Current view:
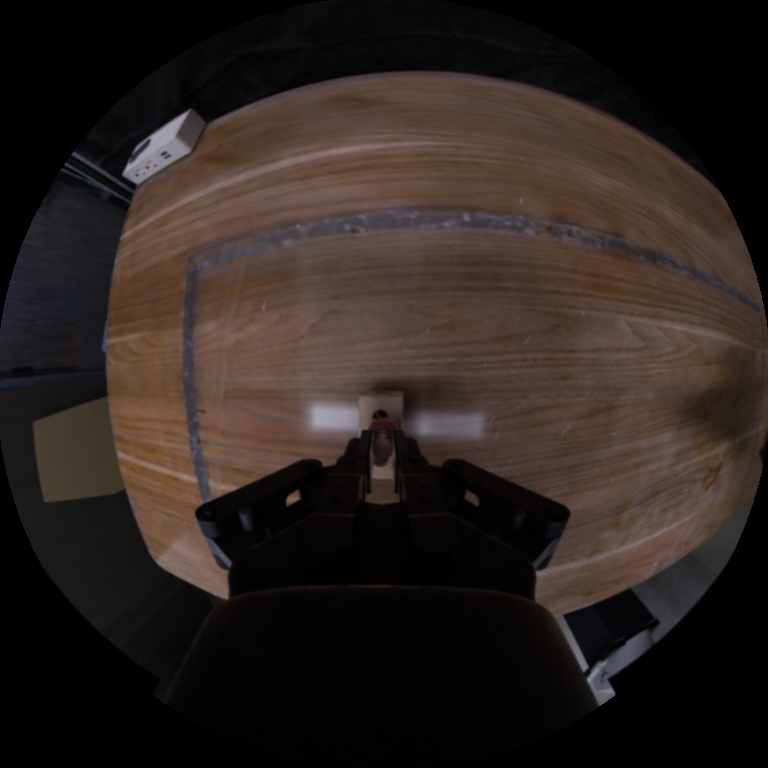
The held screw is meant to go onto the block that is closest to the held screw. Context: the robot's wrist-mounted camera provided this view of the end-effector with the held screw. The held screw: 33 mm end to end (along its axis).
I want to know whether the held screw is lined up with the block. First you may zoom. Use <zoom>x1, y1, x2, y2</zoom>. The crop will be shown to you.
<zoom>260, 340, 460, 540</zoom>
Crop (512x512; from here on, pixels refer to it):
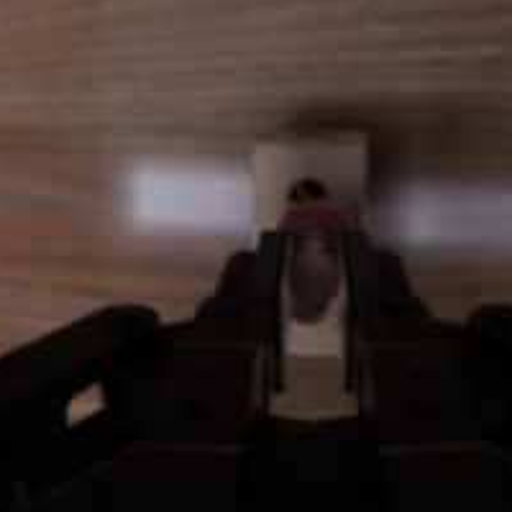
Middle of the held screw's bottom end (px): (314, 243)
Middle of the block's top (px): (307, 254)
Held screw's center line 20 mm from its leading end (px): (314, 264)
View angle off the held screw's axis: 14°
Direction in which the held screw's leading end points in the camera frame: [0.00, -0.06, 1.00]
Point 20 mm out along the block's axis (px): (298, 278)
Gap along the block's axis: 2.9 mm
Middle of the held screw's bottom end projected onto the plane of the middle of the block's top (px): (315, 240)
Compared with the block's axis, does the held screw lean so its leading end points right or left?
Left
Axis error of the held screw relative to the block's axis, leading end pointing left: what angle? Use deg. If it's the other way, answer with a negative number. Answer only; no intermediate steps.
5
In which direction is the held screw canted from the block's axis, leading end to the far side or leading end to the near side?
Far side
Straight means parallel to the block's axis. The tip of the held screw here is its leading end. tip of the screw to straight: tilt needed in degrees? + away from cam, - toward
-4°
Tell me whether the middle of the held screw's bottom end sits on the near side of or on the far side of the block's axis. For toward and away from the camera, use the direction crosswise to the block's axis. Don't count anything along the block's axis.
Near side
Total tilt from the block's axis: 6°
